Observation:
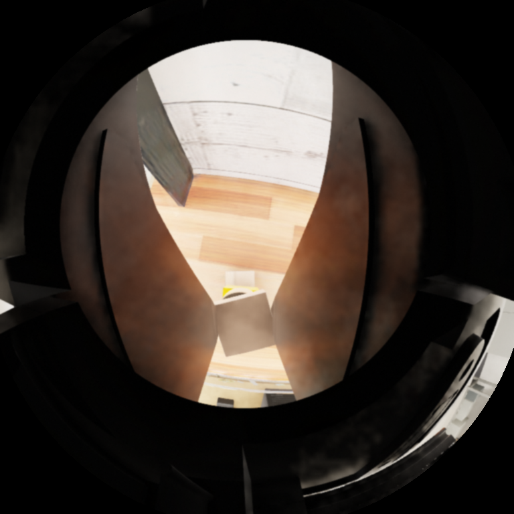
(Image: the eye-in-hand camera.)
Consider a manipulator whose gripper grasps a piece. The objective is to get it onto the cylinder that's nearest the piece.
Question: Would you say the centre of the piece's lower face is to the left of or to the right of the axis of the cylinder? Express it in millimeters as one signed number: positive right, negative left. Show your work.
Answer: Leading end at [245, 319], cylinder at [239, 316]
Gap along the axis ≈ 5.1 mm
Pushed straight on, it lands at [245, 317]
Its miss has a component of 5.3 px right
Scale that way ≈ 1.66 px/mm
Offset = 5.3 / 1.66 = 3.2 mm
Answer: +3.2
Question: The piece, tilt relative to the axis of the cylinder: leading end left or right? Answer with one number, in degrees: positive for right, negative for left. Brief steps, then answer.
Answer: Leading end at [245, 319]
10 mm back along its center line: [245, 324]
If it were straight, that would be at [245, 324]
The difference has a component of 0.1 px left
At about 1.9 px/mm, that's 0.1 / 1.9 = 0.1 mm
Its rear end leans asin(0.1 / 10) = 1° that way, so its leading end points right
Answer: +1
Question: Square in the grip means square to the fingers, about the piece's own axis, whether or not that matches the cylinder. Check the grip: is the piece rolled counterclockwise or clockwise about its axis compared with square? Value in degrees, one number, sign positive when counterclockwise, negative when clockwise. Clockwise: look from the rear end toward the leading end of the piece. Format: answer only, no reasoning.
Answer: +13
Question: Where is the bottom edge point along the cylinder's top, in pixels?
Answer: [240, 340]
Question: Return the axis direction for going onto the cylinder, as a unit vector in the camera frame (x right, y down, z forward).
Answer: [-0.06, 0.07, 1.00]
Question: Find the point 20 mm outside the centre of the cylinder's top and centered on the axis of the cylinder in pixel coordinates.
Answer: [238, 326]
